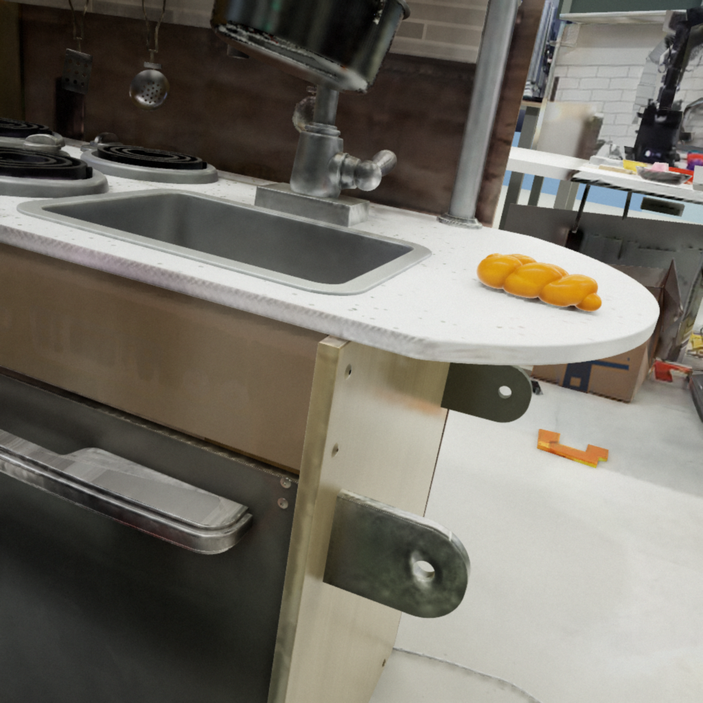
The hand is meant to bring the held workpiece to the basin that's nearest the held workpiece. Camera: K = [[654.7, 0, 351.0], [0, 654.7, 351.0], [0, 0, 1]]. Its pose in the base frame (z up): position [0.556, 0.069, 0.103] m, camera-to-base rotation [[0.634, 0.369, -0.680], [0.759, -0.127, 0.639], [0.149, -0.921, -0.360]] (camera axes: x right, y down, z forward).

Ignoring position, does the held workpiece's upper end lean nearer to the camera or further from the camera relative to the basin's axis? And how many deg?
3.5 deg further
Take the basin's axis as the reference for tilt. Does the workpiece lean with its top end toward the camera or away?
away
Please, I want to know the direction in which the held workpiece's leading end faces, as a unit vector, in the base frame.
[-0.07, -0.22, -0.97]
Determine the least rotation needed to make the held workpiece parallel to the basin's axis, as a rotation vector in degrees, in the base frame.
[12, -4, 0]
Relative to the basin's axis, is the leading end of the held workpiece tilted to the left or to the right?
left
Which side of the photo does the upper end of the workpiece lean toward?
The right.
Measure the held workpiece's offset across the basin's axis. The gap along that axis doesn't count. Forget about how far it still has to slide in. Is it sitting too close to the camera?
No
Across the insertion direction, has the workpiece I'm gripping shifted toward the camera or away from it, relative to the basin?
It has shifted away from the camera.
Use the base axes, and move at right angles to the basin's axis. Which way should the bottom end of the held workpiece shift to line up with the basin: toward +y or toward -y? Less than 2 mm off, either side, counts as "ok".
-y
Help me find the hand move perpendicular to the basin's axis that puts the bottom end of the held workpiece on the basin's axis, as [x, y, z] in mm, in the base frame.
[2.6, -30.6, 0.0]
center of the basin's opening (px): [239, 228]
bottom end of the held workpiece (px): [289, 68]
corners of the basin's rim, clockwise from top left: [29, 206], [177, 190], [419, 247], [335, 287]
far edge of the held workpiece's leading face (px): [286, 73]
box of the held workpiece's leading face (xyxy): [216, 36, 359, 97]
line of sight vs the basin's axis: 78.1 deg
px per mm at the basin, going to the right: 1.4
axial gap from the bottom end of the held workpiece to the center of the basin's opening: 111.5 mm
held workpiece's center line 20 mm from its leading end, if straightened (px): [292, 36]
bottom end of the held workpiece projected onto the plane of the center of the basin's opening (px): [272, 227]
